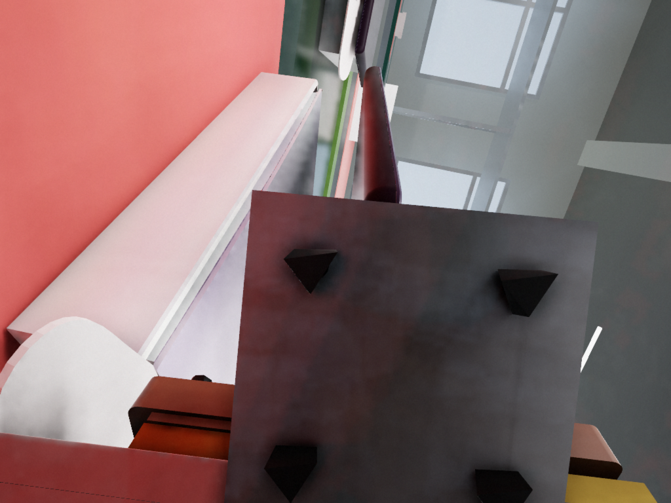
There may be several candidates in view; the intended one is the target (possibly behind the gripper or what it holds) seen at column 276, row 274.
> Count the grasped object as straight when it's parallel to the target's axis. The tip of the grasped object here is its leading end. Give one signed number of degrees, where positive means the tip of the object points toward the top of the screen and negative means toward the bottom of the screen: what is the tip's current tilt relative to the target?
-7.1

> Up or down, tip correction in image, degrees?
Up 7.1°

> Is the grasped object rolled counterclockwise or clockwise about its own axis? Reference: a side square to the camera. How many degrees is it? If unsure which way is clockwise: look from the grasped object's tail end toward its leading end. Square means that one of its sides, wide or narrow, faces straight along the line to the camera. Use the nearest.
counterclockwise, 32.2°

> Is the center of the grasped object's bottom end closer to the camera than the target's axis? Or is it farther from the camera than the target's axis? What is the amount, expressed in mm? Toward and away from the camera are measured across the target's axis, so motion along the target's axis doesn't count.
Unclear from this view: probably between 7 mm closer and 3 mm farther. I'd look again from closer, or from another side.

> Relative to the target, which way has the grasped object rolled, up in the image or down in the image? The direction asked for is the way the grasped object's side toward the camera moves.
up

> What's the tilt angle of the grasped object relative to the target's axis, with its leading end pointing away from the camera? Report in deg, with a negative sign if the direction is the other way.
-2.4

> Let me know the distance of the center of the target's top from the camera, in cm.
18.6 cm

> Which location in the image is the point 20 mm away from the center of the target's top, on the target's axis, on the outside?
(315, 282)

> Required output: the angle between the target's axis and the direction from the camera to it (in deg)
78.7°

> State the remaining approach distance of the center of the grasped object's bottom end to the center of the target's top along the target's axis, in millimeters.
31 mm

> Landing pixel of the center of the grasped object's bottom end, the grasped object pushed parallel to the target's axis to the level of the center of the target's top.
(288, 211)
